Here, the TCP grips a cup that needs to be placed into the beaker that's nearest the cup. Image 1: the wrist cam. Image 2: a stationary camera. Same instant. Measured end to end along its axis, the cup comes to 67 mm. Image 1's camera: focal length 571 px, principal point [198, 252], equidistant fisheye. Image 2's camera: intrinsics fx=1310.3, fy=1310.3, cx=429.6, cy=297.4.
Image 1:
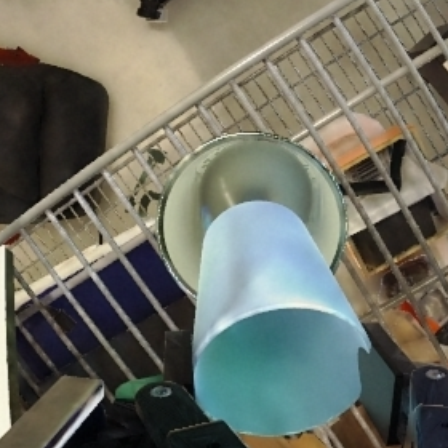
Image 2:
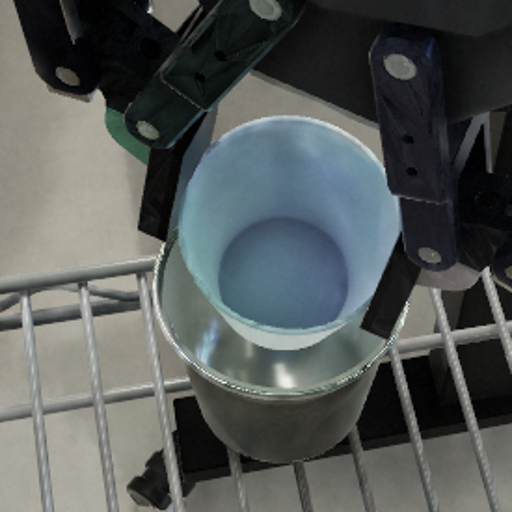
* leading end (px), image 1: [255, 246]
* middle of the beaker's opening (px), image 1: [251, 229]
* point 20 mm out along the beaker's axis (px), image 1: [249, 244]
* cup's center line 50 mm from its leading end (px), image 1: [275, 335]
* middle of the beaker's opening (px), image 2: [282, 280]
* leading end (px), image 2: [283, 281]
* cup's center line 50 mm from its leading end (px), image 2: [290, 235]
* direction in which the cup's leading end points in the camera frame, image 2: [-0.14, 0.21, 0.97]
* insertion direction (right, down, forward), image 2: [-0.10, 0.50, 0.86]
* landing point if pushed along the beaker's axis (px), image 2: [283, 295]
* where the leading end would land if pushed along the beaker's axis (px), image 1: [256, 240]

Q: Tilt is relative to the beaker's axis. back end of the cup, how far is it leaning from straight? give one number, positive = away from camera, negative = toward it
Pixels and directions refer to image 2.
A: -18°

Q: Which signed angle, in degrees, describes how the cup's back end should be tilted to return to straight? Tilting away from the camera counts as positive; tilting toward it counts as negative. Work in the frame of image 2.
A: +18°

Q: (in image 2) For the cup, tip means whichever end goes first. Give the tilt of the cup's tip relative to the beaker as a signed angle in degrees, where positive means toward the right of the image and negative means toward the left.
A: -2°

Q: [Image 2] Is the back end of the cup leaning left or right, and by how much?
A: Right, 2°

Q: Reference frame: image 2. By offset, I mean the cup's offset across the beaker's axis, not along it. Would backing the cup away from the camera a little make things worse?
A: No

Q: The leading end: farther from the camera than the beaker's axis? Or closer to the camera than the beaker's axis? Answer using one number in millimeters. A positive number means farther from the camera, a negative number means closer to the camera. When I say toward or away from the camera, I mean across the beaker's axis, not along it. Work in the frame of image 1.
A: 4.2

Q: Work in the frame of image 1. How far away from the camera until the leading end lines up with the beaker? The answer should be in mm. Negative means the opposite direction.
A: -4.2
